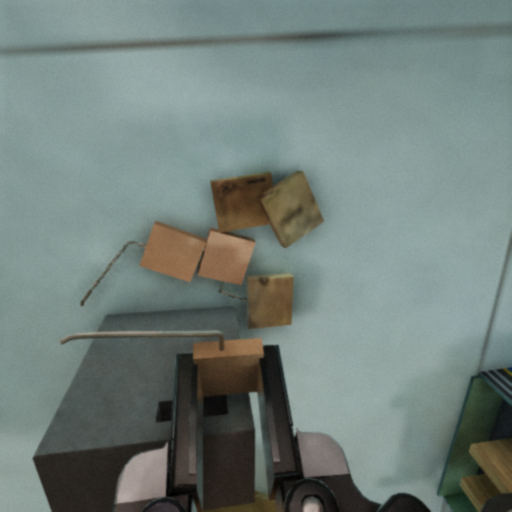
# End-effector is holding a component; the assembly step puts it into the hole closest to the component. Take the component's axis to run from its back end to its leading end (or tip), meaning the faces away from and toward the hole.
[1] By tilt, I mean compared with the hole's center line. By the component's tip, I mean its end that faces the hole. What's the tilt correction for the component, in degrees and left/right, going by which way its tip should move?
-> 2° left
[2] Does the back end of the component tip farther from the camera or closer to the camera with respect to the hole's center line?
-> Closer
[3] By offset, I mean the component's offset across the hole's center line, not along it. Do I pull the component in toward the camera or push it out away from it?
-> Pull it in toward the camera, 1 mm.
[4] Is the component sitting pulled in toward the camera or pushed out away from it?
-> Pushed out away from the camera, 1 mm.
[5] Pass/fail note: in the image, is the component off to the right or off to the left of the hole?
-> Off to the right
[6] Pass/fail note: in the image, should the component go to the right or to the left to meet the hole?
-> To the left
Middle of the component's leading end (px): [229, 386]
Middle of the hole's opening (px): [192, 407]
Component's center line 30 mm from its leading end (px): [228, 337]
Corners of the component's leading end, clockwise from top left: [199, 381], [258, 376], [260, 391], [199, 397]
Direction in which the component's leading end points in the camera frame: [-0.04, 0.74, 0.67]
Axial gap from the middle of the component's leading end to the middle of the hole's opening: 6 mm
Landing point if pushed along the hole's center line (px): [230, 400]
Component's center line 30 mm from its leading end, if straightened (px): [227, 313]
